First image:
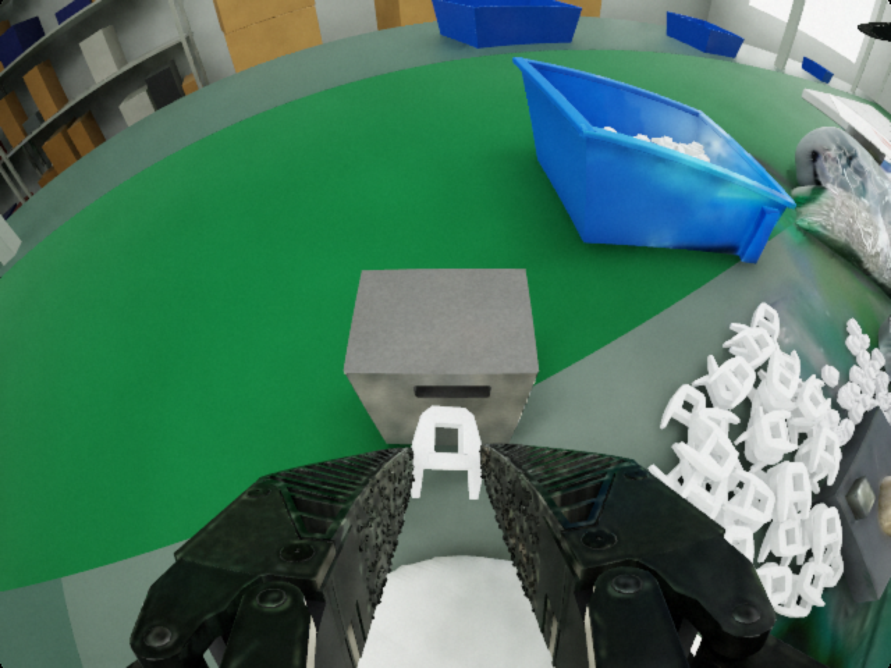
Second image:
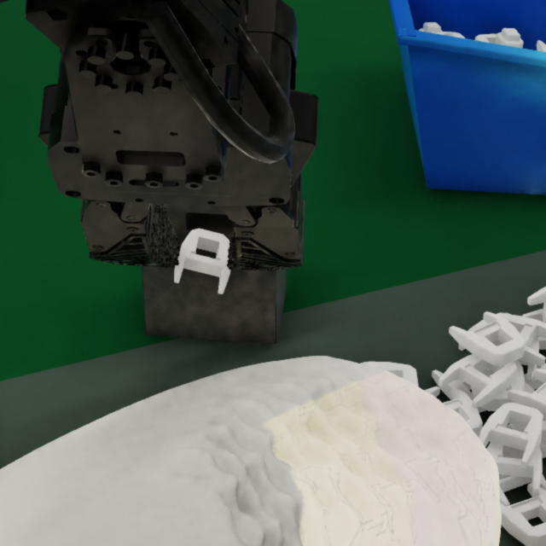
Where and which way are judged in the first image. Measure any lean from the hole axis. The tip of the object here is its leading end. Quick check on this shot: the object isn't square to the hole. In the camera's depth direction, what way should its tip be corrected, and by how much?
Away from the camera, 7°
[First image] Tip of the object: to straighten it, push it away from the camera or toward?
Away
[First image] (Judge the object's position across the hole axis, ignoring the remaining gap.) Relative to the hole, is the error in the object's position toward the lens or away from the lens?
Away from the lens
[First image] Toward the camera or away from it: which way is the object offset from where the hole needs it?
Away
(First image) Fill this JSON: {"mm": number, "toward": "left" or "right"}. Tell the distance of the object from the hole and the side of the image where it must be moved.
{"mm": 1.6, "toward": "right"}
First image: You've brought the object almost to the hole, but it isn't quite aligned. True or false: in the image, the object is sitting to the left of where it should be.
True
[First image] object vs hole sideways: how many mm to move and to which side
1.6 mm, right
